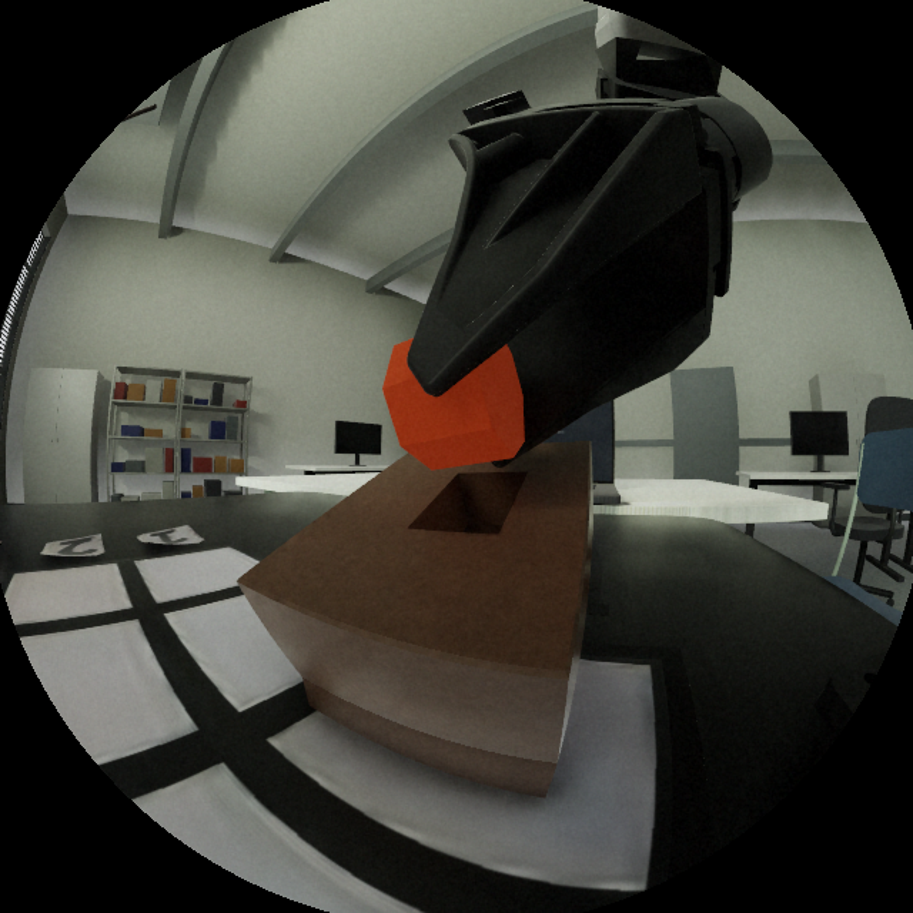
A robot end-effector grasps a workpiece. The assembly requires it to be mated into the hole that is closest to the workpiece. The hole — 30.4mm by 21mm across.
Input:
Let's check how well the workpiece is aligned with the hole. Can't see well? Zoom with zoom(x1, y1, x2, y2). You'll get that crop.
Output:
zoom(350, 330, 620, 600)
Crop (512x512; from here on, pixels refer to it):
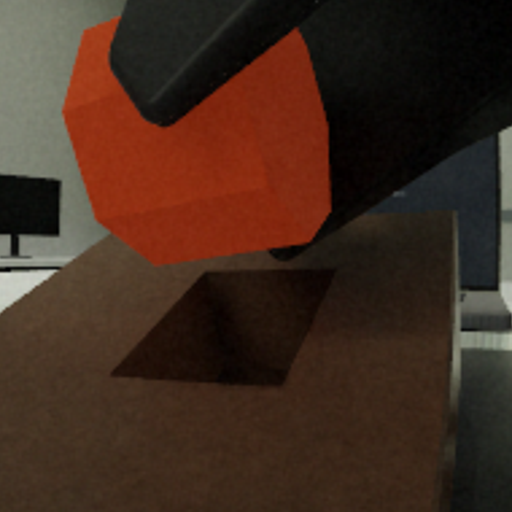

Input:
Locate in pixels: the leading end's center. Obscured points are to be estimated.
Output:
(245, 237)

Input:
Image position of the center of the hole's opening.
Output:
(235, 317)

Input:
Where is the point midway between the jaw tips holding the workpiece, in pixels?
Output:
(197, 166)

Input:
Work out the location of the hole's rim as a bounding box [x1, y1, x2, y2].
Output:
[108, 267, 337, 386]

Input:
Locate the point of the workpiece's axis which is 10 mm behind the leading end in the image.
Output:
(223, 159)

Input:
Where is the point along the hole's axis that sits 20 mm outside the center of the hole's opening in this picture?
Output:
(207, 166)

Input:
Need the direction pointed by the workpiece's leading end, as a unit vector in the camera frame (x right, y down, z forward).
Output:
[0.27, 0.93, 0.24]

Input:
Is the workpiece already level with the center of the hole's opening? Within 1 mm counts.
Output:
No

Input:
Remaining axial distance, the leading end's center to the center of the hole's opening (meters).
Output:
0.011 m

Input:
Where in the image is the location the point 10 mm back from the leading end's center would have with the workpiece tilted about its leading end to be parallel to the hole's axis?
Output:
(231, 158)

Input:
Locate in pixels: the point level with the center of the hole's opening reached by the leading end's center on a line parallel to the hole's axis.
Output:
(258, 314)

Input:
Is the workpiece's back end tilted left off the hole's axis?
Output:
Yes

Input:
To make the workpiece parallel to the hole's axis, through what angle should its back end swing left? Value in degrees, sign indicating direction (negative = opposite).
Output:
-5

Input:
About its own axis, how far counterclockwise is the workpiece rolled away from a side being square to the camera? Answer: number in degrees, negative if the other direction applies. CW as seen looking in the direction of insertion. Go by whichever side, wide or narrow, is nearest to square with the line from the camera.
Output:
-23

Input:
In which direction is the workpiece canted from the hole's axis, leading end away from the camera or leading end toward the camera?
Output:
Toward

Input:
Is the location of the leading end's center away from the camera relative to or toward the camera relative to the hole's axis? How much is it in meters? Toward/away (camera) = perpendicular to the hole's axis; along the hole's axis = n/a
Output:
0.000 m
